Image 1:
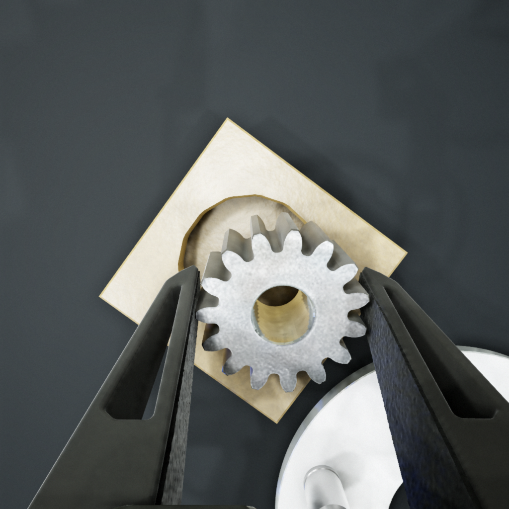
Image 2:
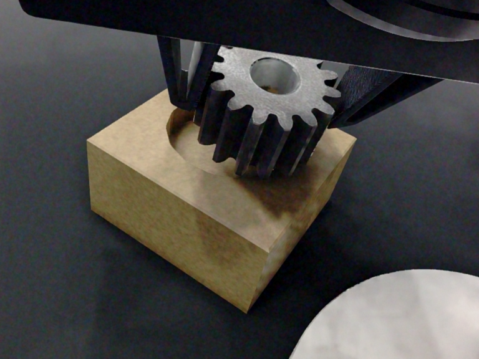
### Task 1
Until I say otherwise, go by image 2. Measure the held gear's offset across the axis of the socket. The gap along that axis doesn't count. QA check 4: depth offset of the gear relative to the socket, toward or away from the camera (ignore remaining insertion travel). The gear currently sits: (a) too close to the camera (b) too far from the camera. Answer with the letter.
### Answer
a

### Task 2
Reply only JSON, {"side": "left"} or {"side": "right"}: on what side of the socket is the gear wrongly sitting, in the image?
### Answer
{"side": "right"}

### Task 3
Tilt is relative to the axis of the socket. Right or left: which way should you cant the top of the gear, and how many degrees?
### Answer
Left, 4 degrees

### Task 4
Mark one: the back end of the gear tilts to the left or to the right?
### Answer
right

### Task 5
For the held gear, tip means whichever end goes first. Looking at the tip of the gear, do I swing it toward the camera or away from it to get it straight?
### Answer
Toward

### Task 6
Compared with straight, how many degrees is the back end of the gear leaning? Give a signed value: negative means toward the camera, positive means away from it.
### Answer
-10°

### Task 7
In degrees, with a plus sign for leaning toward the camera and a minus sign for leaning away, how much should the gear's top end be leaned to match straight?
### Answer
-10°
